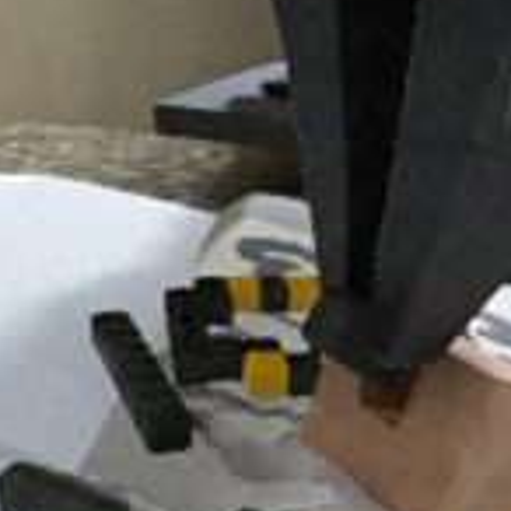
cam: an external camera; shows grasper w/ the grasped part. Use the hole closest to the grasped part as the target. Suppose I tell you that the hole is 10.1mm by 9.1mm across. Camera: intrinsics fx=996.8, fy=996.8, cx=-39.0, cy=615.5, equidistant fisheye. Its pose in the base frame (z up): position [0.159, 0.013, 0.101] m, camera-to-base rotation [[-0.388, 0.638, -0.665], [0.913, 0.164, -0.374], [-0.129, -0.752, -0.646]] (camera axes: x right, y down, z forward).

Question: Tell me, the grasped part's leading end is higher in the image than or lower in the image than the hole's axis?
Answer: higher
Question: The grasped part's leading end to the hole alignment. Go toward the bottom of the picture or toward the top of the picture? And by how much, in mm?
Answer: 3.8 mm down
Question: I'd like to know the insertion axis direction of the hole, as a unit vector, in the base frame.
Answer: [-0.71, 0.61, -0.36]
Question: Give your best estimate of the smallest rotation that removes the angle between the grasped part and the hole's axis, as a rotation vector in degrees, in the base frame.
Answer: [9, 12, 3]
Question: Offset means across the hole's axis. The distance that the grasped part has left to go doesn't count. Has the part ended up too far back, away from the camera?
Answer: No
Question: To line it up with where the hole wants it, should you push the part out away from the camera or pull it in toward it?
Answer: Push out
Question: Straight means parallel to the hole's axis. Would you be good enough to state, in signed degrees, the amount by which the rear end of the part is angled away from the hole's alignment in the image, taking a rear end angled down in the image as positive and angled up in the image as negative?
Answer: -15°
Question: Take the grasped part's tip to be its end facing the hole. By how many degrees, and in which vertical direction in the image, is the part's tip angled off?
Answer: 15° down
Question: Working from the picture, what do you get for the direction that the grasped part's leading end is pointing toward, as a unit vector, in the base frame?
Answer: [-0.58, 0.56, -0.58]
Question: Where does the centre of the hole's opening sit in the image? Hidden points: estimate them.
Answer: [387, 384]
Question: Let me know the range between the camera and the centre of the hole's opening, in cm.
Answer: 14.8 cm
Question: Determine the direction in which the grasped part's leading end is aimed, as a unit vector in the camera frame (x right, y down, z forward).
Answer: [0.82, 0.16, 0.55]
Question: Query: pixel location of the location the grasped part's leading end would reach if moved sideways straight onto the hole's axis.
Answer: [377, 383]
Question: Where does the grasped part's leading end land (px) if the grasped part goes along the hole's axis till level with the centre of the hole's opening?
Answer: [398, 359]
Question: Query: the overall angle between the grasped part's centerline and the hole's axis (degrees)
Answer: 15
